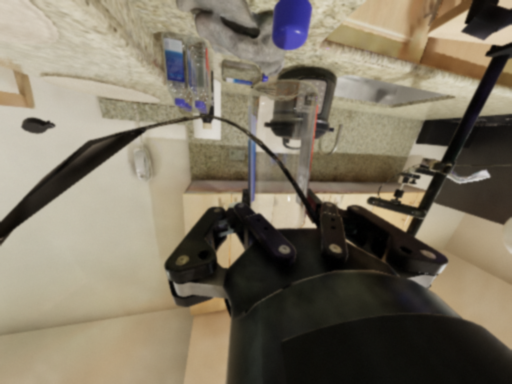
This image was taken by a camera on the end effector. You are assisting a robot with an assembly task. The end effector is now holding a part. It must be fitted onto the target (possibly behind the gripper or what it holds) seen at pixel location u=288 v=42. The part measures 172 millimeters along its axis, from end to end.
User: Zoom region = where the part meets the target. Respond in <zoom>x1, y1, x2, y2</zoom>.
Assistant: <zoom>150, 0, 410, 260</zoom>
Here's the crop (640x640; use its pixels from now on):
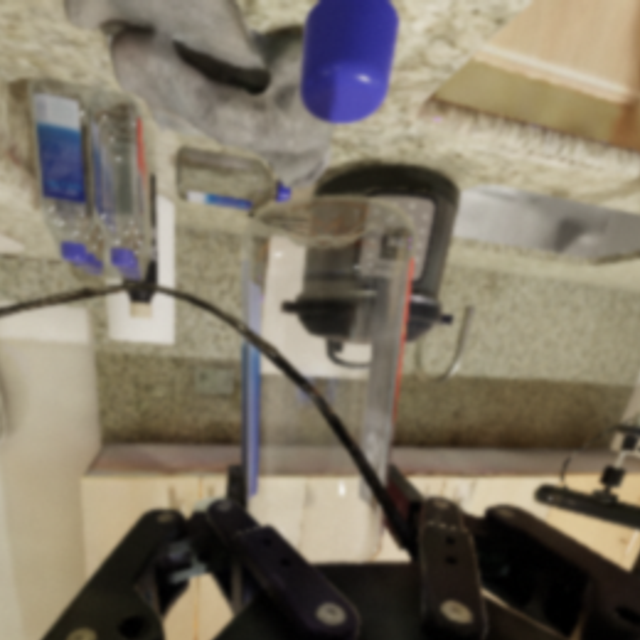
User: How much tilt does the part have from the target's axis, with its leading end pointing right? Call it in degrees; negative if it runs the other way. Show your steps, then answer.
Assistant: Leading end at [325, 221]
50 mm back along its center line: [317, 359]
If it were straight, that would be at [309, 359]
The difference has a component of 8.3 px right
At about 2.41 px/mm, that's 8.3 / 2.41 = 3.4 mm
Its back end leans asin(3.4 / 50) = 4° that way, so its leading end points left
Answer: -4
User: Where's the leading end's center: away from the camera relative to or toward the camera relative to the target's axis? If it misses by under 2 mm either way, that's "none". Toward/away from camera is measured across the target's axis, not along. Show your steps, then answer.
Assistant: Leading end at [325, 221], target at [341, 105]
Gap along the axis ≈ 36.2 mm
Pushed straight on, it lands at [339, 98]
Its miss has a component of 7.3 px toward the camera
Scale that way ≈ 1.75 px/mm
Offset = 7.3 / 1.75 = 4.2 mm
Answer: Toward
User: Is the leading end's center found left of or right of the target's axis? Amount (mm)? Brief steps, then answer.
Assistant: Leading end at [325, 221], target at [341, 105]
Gap along the axis ≈ 36.2 mm
Pushed straight on, it lands at [339, 98]
Its miss has a component of 3.1 px left
Scale that way ≈ 2.89 px/mm
Offset = 3.1 / 2.89 = 1.1 mm
Answer: 1.1 mm left
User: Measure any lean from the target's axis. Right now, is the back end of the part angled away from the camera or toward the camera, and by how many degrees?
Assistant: Toward the camera, 3 degrees
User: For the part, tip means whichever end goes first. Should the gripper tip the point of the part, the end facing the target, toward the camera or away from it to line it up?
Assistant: Toward the camera
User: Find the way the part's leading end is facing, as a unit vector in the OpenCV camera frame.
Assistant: [0.01, -0.96, -0.28]
